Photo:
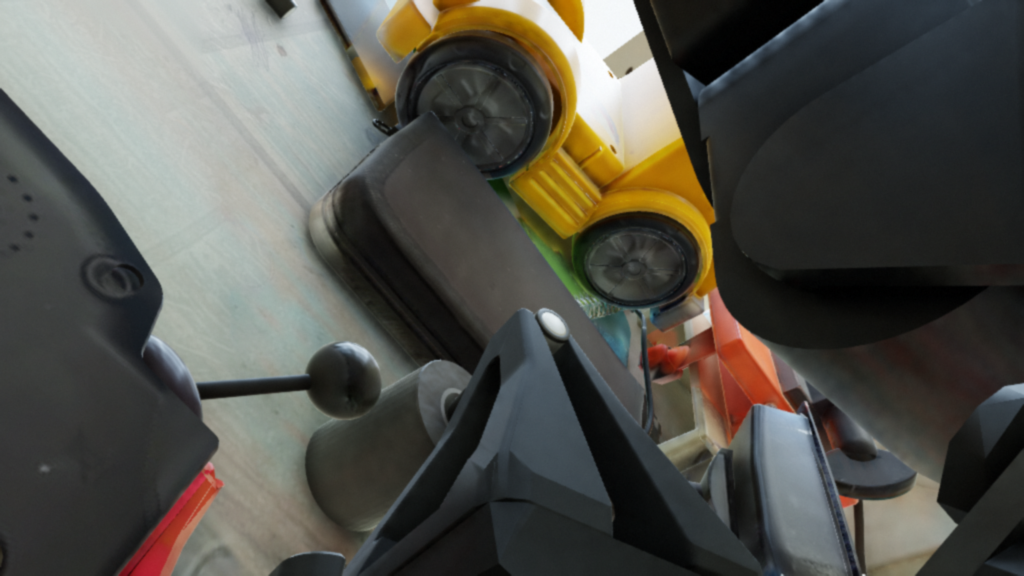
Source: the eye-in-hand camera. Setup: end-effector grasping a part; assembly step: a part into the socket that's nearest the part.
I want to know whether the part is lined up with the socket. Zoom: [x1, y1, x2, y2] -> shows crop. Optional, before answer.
[390, 360, 510, 480]
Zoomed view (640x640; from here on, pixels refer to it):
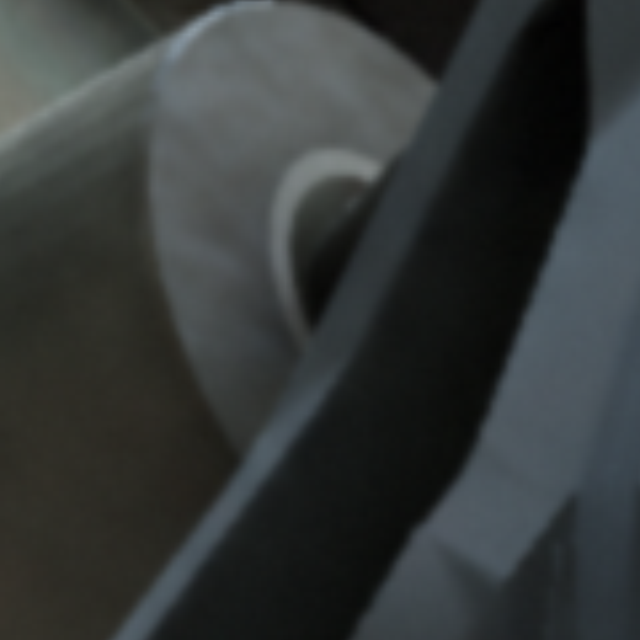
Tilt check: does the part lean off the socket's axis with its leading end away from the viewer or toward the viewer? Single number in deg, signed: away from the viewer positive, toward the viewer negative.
9
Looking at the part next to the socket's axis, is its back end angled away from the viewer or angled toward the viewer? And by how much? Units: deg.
9° toward
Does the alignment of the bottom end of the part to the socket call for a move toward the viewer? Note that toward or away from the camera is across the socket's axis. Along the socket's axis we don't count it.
no
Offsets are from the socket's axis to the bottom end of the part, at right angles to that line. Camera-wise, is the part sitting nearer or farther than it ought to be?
nearer
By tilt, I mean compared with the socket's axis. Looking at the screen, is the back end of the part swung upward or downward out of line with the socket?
upward
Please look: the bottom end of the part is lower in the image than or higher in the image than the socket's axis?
lower
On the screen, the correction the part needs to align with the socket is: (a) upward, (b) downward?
(a) upward
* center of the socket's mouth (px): (382, 300)
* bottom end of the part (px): (371, 324)
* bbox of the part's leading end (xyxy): [290, 243, 451, 407]
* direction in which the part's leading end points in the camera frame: [-0.57, 0.64, 0.51]
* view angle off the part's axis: 48°
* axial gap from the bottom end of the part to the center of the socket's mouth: 1 mm
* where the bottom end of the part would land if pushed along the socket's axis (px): (355, 332)
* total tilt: 17°
